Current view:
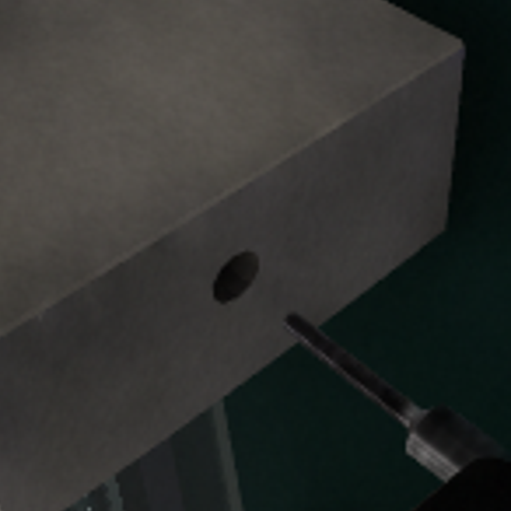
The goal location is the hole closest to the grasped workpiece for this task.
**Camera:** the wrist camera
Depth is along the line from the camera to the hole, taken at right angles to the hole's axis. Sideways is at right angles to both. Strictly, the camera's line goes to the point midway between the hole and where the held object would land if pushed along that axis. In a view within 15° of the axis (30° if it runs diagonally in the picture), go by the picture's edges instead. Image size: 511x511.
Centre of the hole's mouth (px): (236, 277)
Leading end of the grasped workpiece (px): (287, 318)
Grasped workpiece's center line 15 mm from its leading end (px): (395, 403)
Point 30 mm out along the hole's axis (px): (459, 449)
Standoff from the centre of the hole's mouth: 6.5 mm
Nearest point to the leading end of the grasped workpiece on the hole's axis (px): (279, 311)
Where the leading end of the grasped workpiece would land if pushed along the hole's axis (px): (245, 285)
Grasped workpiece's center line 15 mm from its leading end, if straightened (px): (396, 403)
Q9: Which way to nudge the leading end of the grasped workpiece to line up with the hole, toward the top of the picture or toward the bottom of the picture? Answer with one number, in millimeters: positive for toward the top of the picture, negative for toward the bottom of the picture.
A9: 0.0
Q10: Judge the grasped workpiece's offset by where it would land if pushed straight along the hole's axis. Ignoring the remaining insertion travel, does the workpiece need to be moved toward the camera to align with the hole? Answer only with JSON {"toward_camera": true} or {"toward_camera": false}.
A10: {"toward_camera": true}
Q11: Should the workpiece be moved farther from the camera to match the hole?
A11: No
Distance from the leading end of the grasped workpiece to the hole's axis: 2.4 mm
